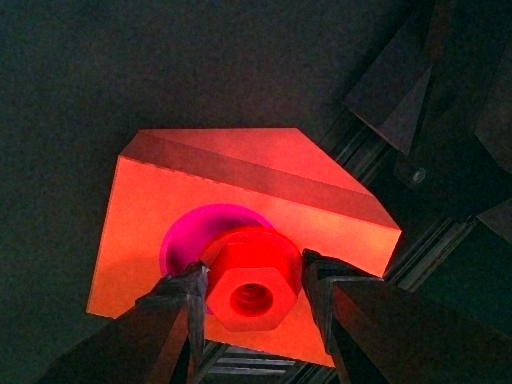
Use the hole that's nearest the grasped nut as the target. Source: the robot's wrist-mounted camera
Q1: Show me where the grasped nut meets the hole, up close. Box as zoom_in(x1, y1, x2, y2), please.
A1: zoom_in(100, 70, 390, 360)
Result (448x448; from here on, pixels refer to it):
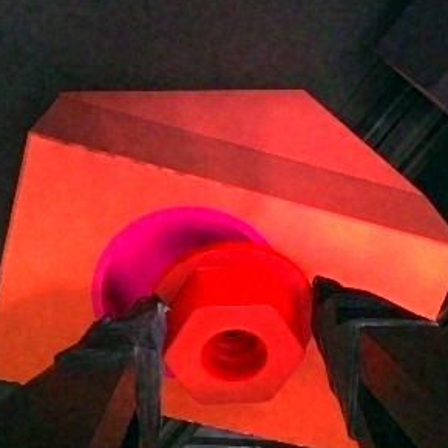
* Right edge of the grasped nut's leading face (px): [315, 310]
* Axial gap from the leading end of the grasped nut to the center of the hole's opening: 11.4 mm
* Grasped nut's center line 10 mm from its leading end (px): [233, 344]

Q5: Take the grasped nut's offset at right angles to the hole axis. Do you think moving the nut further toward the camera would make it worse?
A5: Yes

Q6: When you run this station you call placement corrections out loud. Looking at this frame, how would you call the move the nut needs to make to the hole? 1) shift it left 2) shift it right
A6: 1

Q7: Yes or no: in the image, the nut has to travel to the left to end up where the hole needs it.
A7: Yes
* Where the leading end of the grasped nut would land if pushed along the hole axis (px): [230, 285]
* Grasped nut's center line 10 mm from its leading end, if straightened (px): [232, 337]

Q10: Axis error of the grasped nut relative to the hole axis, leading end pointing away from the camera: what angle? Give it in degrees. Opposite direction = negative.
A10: -9
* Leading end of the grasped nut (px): [231, 311]
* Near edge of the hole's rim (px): [189, 215]
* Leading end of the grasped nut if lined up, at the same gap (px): [187, 323]
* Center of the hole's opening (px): [189, 296]
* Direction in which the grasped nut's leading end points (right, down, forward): [-0.05, -0.48, 0.88]

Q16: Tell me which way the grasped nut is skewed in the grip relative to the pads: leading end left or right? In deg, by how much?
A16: Right, 2°
